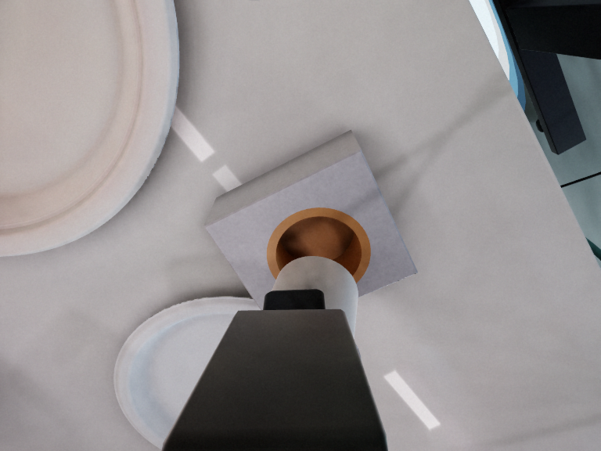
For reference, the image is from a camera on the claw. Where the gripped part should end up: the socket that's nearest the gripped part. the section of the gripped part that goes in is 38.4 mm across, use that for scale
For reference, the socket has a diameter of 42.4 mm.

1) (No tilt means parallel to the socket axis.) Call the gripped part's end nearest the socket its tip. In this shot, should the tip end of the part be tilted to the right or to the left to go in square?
It should be tilted to the left.
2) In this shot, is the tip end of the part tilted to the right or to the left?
It's tilted to the right.
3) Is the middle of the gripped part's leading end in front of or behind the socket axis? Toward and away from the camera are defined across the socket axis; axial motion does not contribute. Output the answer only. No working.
Behind
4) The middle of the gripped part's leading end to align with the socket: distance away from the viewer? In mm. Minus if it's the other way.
-7
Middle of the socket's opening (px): [318, 255]
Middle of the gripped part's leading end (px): [316, 291]
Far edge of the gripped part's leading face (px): [319, 324]
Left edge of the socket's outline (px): [276, 258]
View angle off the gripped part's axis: 35 degrees
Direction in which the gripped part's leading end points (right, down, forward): [0.18, -0.43, 0.88]
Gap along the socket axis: 20 mm
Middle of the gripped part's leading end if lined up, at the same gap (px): [320, 277]
